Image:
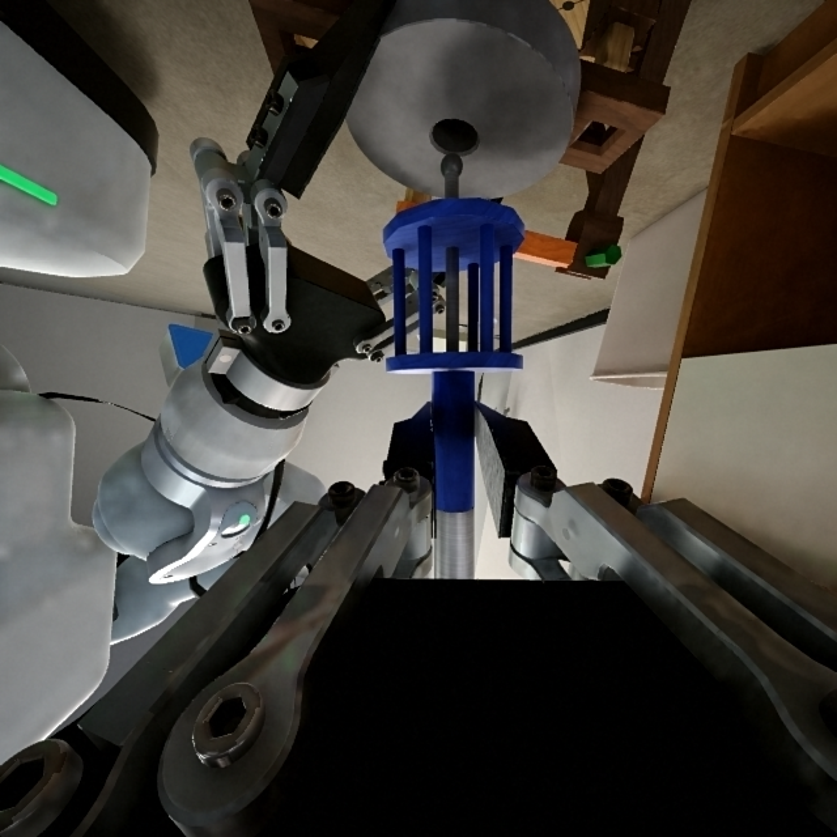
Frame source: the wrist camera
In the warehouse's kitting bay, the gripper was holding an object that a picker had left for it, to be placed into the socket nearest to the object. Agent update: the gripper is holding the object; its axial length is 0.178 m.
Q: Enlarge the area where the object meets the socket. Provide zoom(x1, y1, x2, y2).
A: zoom(380, 40, 580, 240)
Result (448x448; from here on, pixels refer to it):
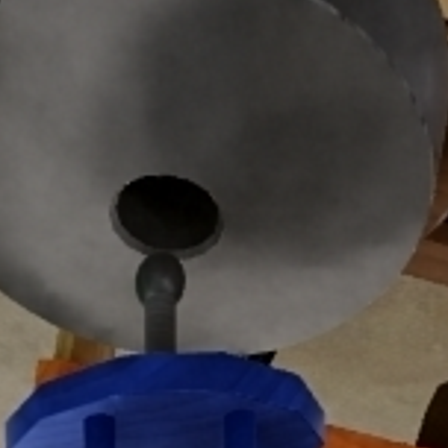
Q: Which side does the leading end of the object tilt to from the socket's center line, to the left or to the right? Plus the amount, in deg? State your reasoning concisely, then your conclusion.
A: Leading end at [159, 255]
20 mm back along its center line: [160, 389]
If it were straight, that would be at [139, 387]
The difference has a component of 21.7 px to the right
At about 6.27 px/mm, that's 21.7 / 6.27 = 3.5 mm
Its rear end leans asin(3.5 / 20) = 10° that way, so its leading end points to the left
Answer: 10 degrees left
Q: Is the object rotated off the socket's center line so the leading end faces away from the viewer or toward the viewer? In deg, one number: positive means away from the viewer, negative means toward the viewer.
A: 0
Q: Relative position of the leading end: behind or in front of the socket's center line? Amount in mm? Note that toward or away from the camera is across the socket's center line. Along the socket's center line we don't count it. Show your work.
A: Leading end at [159, 255], socket at [166, 220]
Gap along the axis ≈ 8.2 mm
Pushed straight in, it lands at [168, 200]
Its miss has a component of 19.7 px toward the viewer
Scale that way ≈ 4.69 px/mm
Offset = 19.7 / 4.69 = 4.2 mm
Answer: 4.2 mm in front
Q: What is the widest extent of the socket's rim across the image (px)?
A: 107
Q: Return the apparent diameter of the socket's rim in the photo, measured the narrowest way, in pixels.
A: 78
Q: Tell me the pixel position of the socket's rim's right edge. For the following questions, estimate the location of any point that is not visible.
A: [219, 230]
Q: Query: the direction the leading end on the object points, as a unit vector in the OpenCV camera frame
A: [-0.02, -1.00, -0.10]
